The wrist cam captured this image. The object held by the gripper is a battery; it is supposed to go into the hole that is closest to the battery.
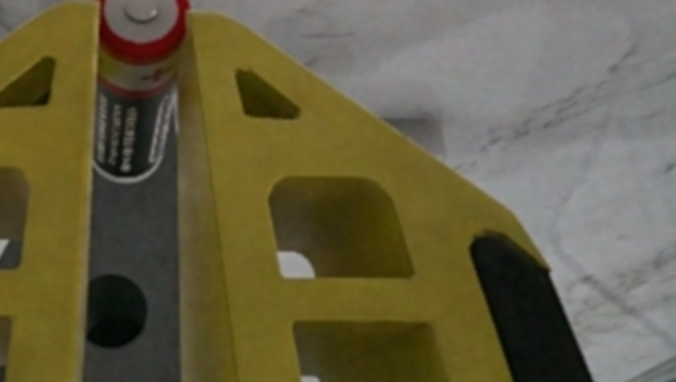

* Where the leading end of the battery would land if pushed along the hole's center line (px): [130, 234]
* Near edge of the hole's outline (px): [114, 348]
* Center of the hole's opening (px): [110, 310]
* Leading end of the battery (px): [125, 149]

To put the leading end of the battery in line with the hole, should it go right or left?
Left

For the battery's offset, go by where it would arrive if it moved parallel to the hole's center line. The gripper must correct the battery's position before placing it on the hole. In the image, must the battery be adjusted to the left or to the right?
To the left
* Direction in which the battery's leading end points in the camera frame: [-0.05, 0.44, 0.90]

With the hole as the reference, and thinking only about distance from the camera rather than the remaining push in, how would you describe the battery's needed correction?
Closer to the camera

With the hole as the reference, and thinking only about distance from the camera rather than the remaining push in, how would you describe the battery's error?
Further from the camera than the target

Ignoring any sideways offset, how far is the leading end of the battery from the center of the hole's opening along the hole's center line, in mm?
Unclear from nearly end-on: about 28 to 47 mm. A side view would settle it.

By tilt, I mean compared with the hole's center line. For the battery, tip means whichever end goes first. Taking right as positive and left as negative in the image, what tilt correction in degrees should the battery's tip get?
3°

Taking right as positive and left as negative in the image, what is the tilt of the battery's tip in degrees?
-3°
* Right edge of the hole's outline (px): [147, 306]

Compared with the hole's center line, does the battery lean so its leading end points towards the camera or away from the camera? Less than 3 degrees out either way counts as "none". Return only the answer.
Away

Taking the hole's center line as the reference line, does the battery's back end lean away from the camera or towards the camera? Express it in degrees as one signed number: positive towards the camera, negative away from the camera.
5
